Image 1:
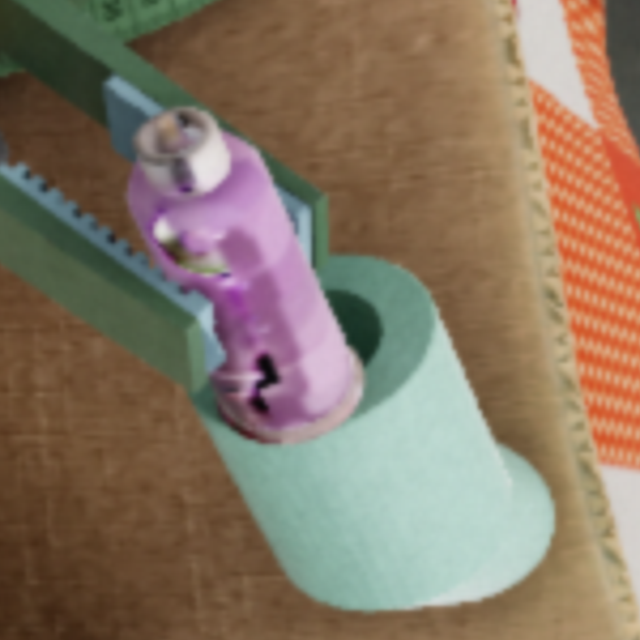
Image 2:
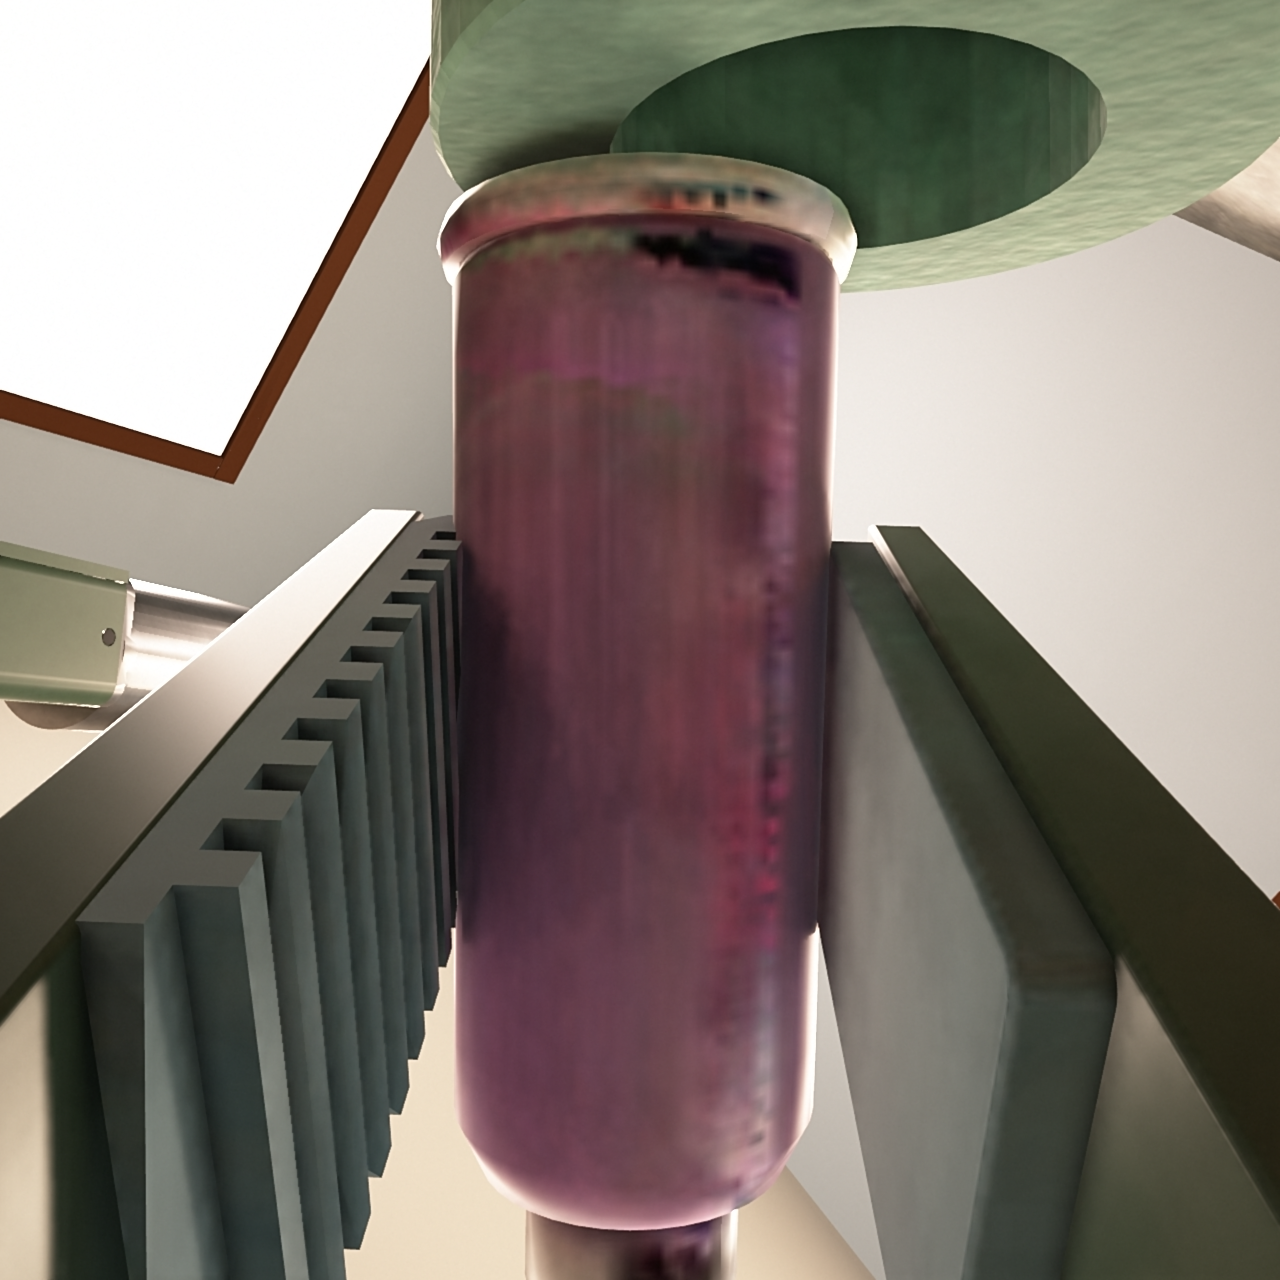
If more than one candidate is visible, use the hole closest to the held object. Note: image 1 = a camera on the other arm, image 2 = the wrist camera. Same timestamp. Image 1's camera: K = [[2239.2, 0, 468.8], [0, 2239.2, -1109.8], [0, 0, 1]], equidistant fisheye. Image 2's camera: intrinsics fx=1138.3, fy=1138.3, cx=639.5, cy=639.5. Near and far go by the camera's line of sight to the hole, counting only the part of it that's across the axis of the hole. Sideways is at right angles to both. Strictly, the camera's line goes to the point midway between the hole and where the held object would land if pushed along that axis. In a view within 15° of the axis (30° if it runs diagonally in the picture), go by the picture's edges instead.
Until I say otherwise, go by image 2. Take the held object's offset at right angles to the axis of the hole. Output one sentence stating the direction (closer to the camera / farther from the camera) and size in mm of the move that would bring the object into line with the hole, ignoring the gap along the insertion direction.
Move it 7 mm closer to the camera.
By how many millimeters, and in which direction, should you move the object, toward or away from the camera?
7 mm toward the camera
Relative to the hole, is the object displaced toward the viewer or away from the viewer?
Away from the viewer
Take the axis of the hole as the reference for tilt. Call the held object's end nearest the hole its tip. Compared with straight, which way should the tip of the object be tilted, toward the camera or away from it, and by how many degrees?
Away from the camera, 3°
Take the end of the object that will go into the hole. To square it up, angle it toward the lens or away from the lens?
Away from the lens
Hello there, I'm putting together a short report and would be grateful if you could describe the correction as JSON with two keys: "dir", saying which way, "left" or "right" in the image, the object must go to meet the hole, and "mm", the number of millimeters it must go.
{"dir": "right", "mm": 13}
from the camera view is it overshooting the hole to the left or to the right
to the left
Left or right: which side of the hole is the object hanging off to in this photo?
left
